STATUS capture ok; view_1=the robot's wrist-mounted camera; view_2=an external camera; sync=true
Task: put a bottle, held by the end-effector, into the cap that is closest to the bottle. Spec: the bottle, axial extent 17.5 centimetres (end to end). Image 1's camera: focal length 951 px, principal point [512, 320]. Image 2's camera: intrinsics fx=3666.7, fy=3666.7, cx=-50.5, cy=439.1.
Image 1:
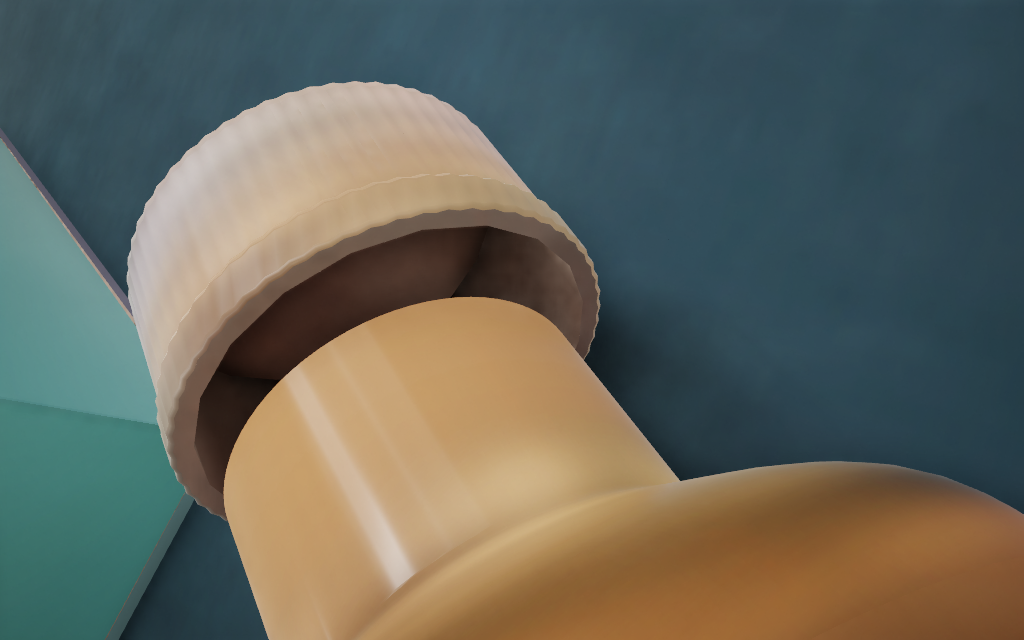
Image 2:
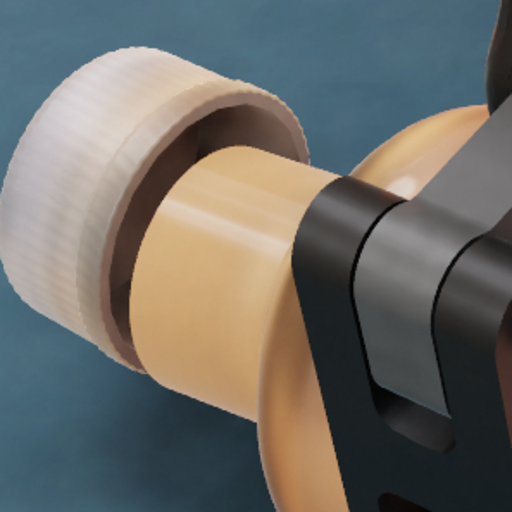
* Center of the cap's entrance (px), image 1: [403, 389]
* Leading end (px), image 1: [414, 449]
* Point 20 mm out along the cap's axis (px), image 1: [502, 571]
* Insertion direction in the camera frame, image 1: [-0.45, -0.67, 0.59]
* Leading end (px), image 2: [214, 269]
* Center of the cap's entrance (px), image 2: [206, 234]
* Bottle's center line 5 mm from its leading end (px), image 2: [243, 279]
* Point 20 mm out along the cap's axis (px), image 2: [317, 290]
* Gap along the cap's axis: 4.1 mm
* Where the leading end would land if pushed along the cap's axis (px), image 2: [192, 258]
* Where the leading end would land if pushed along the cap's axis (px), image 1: [396, 416]
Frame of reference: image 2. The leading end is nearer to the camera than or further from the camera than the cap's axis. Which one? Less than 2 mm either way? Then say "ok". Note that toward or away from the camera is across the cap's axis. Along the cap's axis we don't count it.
ok
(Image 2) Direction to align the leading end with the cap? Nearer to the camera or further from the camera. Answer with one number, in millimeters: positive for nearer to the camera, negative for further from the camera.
-0.5
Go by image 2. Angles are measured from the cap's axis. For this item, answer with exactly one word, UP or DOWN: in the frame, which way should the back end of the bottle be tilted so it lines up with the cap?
DOWN
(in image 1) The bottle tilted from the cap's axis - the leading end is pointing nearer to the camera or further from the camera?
Further
